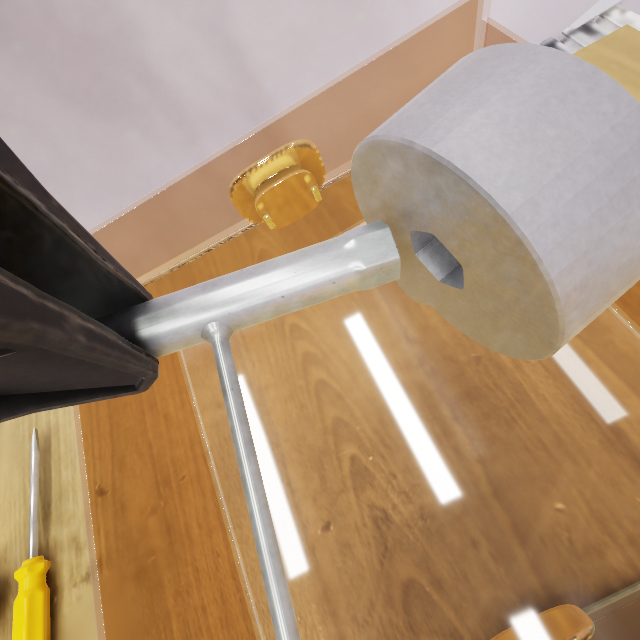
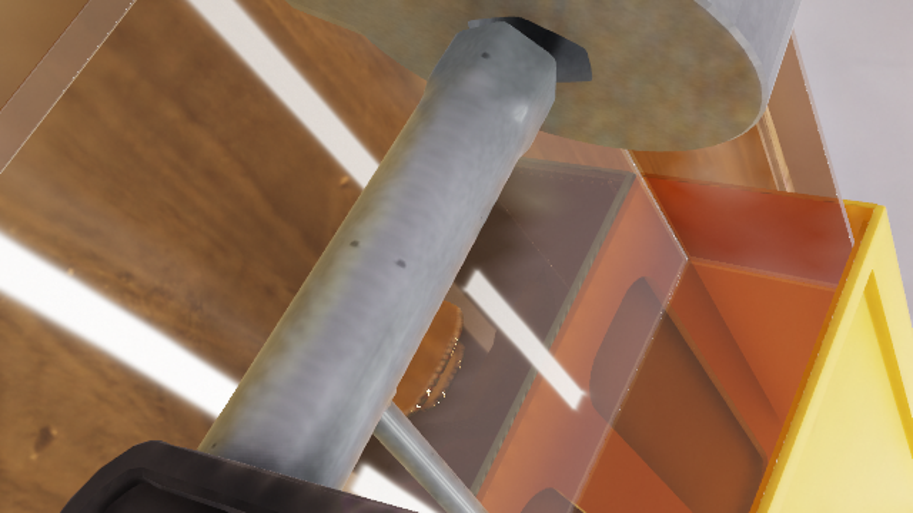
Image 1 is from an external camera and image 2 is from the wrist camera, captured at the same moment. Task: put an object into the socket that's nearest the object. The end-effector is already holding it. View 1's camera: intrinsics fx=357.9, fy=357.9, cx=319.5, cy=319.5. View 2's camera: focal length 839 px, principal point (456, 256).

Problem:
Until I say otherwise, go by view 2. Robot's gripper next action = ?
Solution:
Swing the object's tail end 7° right and 21° away from the camera, pivoting on its leading end. Move the object 2.5 mm right and 9.9 mm away from the camera. Then guide it straight in.
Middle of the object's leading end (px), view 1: (390, 249)
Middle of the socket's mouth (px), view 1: (436, 259)
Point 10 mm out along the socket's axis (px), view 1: (408, 283)
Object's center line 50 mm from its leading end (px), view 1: (213, 309)
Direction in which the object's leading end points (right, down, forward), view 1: [0.95, -0.32, 0.00]
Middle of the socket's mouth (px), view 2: (530, 51)
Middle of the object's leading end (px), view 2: (506, 67)
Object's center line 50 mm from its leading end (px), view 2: (333, 361)
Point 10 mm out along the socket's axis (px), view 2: (508, 109)
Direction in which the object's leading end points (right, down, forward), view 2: [0.42, -0.77, 0.48]
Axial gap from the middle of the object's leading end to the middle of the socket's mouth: 7.7 mm
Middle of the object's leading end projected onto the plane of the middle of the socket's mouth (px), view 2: (524, 19)
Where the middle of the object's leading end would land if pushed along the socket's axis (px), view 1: (411, 231)
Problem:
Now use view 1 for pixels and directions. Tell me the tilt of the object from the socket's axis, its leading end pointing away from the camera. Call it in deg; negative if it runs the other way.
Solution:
-1
